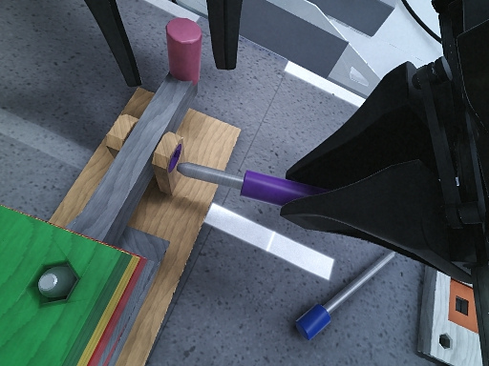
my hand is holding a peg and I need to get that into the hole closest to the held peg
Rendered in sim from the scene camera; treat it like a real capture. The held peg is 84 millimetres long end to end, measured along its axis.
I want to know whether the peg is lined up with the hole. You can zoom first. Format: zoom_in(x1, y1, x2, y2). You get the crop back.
zoom_in(150, 120, 250, 220)
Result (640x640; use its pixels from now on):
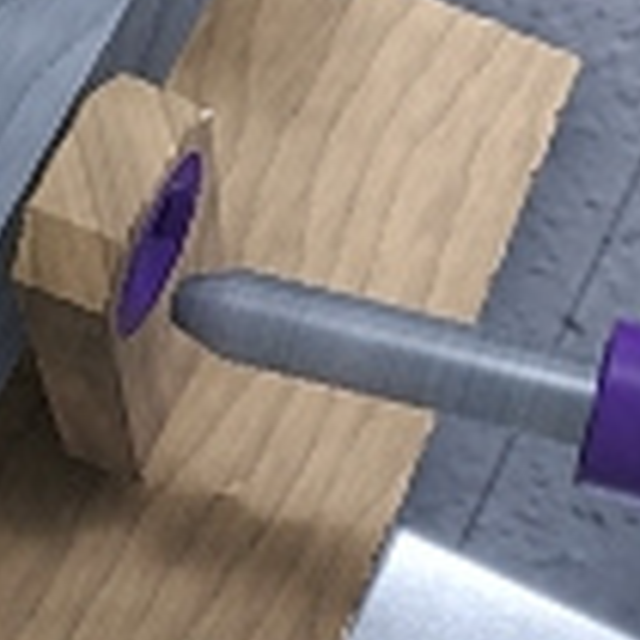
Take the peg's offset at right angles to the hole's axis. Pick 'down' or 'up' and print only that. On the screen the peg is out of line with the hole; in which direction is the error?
down
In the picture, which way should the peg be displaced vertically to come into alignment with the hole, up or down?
Up
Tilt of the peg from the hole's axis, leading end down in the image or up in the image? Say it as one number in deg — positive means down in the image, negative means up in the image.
8
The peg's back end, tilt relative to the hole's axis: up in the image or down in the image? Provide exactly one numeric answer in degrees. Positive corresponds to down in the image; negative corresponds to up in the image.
-8
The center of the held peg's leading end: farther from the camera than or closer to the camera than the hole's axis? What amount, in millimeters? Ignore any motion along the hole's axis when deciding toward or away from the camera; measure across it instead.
Hard to tell from this view: probably between 5.0 mm closer and 6.0 mm farther. I'd look again from closer, or from another side.
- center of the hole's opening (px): [158, 244]
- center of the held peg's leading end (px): [176, 300]
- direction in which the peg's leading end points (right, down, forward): [-0.97, -0.24, 0.00]
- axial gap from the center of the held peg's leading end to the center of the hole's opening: 3.4 mm
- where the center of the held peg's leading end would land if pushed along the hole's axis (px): [138, 284]
